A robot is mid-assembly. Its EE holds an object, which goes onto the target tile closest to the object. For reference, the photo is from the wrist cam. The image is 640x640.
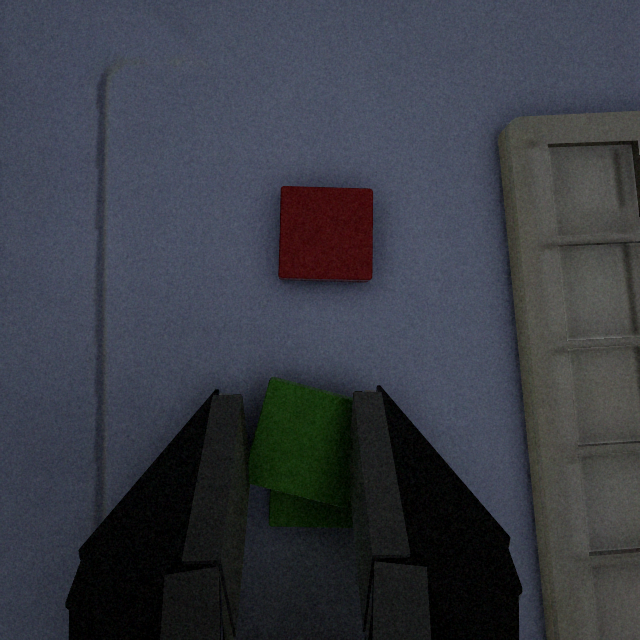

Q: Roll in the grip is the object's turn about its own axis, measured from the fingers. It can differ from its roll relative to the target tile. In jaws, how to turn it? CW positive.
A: -16°

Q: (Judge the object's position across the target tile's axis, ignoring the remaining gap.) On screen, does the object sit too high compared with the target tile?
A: Yes

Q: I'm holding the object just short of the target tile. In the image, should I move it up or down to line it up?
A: down

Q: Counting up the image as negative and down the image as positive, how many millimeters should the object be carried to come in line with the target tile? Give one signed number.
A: +12.6 mm

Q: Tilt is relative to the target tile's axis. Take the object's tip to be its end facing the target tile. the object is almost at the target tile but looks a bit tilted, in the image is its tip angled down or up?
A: its tip is angled up.

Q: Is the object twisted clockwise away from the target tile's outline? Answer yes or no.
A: Yes

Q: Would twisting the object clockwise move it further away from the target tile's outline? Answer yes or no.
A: Yes

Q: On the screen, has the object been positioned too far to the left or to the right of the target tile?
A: It has been positioned too far to the left.

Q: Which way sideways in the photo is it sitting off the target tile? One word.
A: left

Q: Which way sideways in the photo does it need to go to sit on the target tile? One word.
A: right
